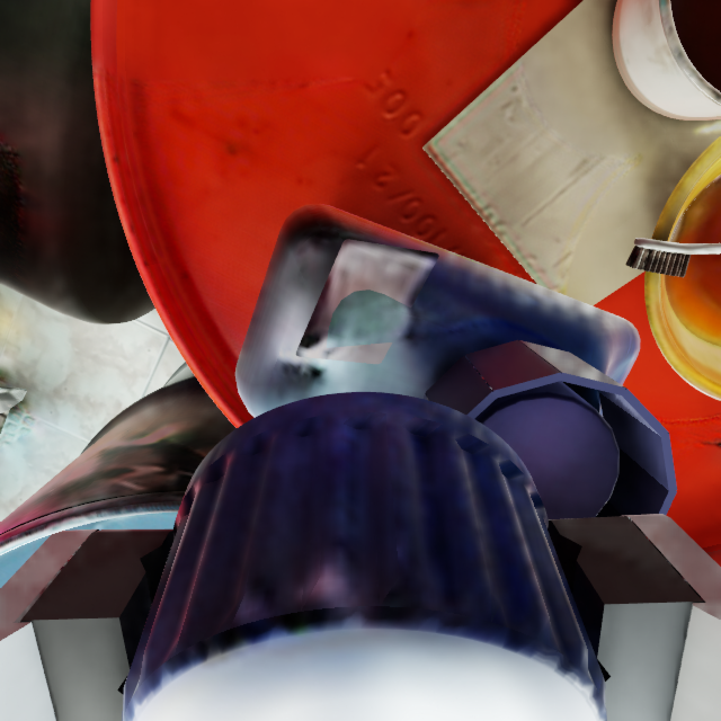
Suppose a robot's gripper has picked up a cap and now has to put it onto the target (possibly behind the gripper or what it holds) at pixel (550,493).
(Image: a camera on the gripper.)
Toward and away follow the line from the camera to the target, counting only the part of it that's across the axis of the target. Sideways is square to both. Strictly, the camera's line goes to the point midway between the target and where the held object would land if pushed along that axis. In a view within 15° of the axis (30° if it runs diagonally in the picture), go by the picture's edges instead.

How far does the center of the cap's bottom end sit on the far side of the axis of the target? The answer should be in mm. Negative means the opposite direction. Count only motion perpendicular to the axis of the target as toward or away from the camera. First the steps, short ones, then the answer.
Leading end at (361,540), target at (550,493)
Gap along the axis ≈ 16.5 mm
Pushed straight on, it lands at (360,481)
Its miss has a component of 72.4 px nearer to the camera
Scale that way ≈ 5.32 px/mm
Offset = 72.4 / 5.32 = 13.6 mm
Final answer: -13.6
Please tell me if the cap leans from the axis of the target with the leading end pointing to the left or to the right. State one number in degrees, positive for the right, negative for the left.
5
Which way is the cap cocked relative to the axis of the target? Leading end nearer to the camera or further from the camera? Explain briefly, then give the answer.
Leading end at (361,540)
20 mm back along its center line: (364,694)
If it were straight, that would be at (363,660)
The difference has a component of 38.4 px further from the camera
At about 8.16 px/mm, that's 38.4 / 8.16 = 4.7 mm
Its rear end leans asin(4.7 / 20) = 14° that way, so its leading end points nearer to the camera
Final answer: Nearer
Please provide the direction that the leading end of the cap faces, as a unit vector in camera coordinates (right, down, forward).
[-0.01, -0.50, 0.87]
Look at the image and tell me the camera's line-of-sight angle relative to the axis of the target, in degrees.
35°
